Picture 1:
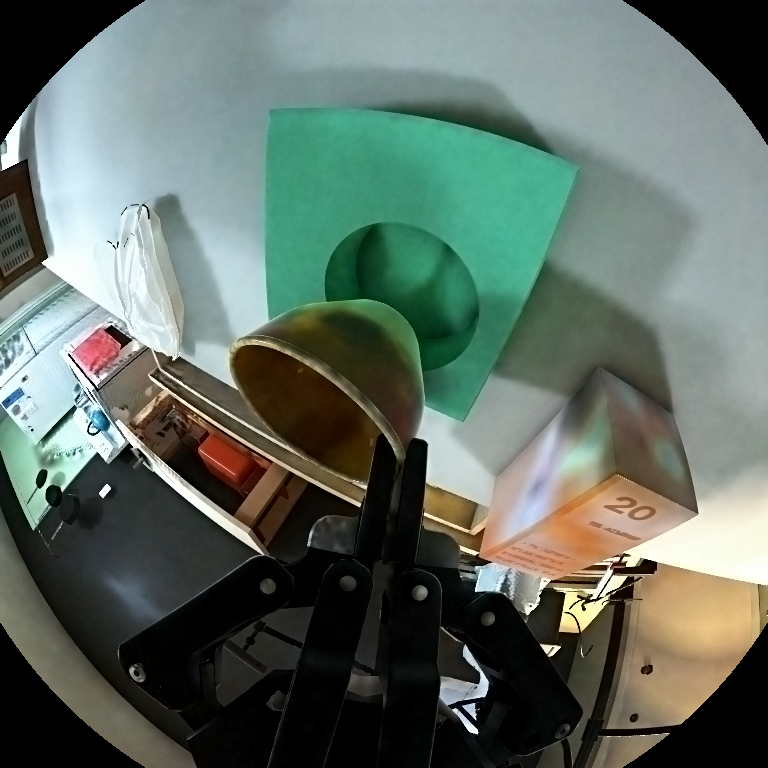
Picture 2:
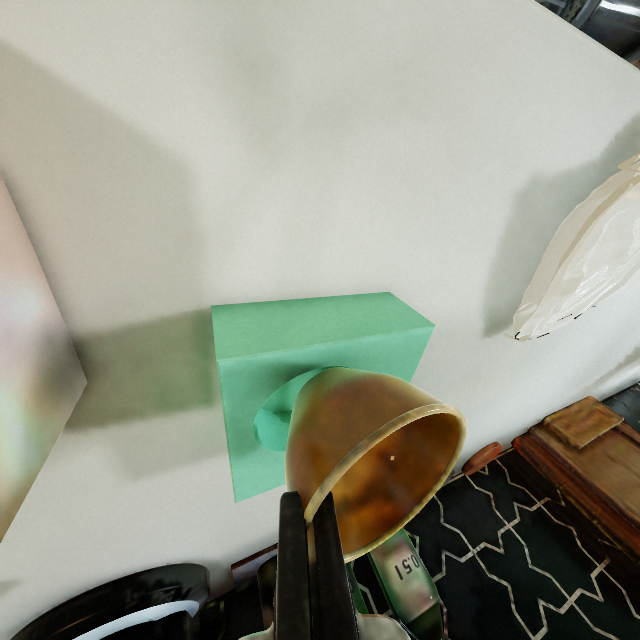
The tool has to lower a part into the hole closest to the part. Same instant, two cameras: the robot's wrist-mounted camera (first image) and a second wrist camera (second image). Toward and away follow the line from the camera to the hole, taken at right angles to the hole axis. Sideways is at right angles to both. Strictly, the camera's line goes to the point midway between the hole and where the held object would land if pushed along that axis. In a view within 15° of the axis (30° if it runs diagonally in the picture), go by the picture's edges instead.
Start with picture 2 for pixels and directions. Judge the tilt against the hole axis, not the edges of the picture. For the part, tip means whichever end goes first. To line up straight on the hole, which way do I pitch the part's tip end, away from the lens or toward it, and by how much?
Toward the lens, 6°

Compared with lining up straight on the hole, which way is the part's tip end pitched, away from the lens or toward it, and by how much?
Away from the lens, 6°

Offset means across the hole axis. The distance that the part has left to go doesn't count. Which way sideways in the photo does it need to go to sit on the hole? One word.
left

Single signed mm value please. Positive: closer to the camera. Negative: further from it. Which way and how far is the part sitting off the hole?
13

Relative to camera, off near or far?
Near

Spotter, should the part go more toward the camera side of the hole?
No

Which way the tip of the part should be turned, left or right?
It should be turned to the right.

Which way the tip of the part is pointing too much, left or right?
It points too much to the left.
